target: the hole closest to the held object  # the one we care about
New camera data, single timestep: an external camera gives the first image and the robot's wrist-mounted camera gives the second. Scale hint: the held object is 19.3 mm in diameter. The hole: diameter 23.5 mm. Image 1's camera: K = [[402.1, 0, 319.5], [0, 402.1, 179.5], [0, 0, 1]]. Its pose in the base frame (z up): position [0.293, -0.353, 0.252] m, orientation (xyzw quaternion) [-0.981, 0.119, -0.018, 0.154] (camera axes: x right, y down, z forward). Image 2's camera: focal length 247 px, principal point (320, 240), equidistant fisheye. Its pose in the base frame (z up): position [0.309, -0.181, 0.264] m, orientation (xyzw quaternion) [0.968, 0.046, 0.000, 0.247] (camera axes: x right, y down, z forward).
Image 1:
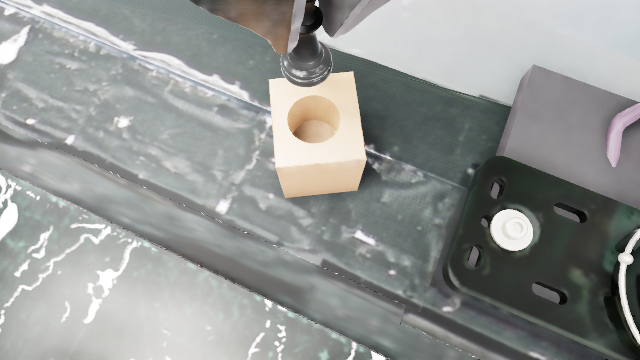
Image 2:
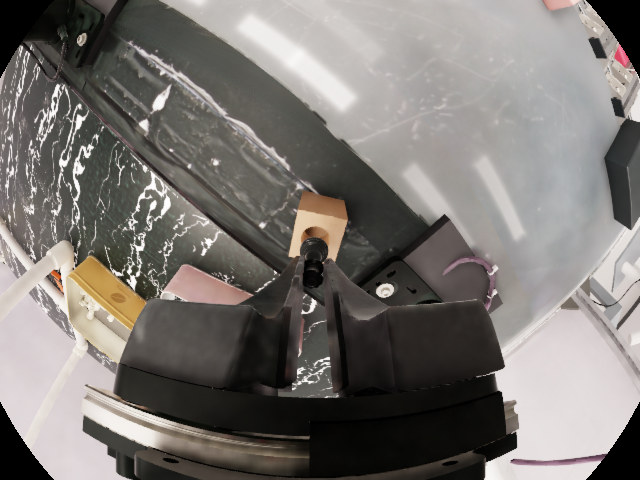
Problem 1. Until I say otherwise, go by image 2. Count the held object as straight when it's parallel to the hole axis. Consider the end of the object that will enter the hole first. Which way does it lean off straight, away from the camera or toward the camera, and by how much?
Away from the camera, 4°
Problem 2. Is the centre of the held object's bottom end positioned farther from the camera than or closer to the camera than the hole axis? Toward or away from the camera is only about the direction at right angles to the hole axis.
Closer
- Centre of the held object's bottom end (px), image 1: (306, 66)
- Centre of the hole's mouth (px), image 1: (313, 118)
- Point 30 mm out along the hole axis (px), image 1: (312, 82)
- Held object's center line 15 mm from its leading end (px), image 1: (304, 39)
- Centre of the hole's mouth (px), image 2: (315, 239)
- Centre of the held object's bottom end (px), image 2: (314, 249)
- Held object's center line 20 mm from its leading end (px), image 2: (313, 264)
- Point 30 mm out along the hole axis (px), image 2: (313, 260)
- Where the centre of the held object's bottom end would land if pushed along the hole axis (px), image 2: (315, 230)
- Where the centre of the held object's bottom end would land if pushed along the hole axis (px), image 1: (308, 103)
